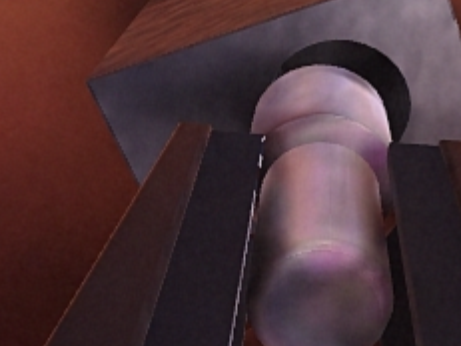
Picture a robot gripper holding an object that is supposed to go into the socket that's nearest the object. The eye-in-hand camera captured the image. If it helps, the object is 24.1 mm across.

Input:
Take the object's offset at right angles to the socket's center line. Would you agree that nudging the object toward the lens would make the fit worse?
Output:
No

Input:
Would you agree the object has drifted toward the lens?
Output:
No

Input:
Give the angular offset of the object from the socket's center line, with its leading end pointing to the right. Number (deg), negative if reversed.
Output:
-1.0

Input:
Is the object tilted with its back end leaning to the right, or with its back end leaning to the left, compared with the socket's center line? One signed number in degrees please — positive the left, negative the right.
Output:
-1.0
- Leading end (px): [320, 124]
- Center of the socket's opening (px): [338, 107]
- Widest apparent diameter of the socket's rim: 145 px
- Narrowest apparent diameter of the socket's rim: 130 px
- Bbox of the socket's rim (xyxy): [266, 39, 410, 171]
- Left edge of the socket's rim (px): [265, 106]
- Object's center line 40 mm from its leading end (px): [320, 277]
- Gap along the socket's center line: 5.4 mm
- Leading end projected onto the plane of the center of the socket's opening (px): [320, 110]
